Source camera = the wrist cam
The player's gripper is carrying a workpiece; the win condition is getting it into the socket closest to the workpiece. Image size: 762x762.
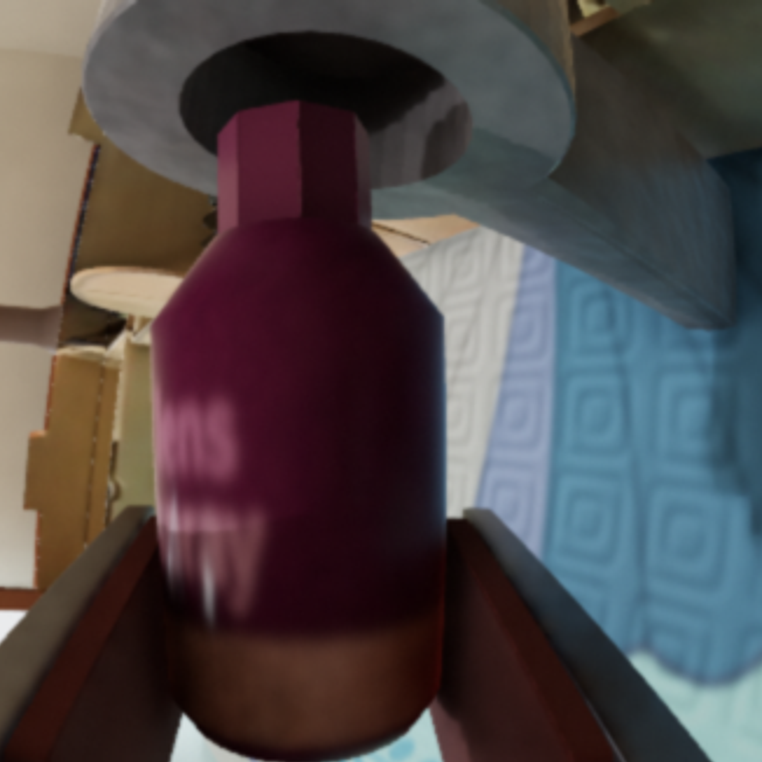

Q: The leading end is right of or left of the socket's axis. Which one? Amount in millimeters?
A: Left, 3.2 mm
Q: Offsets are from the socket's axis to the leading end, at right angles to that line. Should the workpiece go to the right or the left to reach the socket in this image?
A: The right
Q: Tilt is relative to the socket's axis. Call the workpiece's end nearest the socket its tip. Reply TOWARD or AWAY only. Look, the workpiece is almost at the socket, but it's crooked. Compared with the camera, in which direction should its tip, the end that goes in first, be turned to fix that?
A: AWAY
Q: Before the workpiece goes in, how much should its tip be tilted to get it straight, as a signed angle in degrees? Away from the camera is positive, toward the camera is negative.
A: +6.7°
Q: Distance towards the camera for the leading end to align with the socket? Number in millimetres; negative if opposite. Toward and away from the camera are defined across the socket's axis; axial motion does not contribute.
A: -1.4
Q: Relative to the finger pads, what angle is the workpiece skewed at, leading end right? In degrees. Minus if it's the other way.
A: -1.8
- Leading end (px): [293, 132]
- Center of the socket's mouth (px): [324, 125]
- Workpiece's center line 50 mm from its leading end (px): [305, 586]
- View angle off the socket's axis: 57.1°
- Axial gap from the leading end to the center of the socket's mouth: 2.4 mm
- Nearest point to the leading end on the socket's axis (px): [322, 142]
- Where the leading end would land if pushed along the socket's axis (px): [296, 115]
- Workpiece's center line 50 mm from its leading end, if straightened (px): [238, 598]
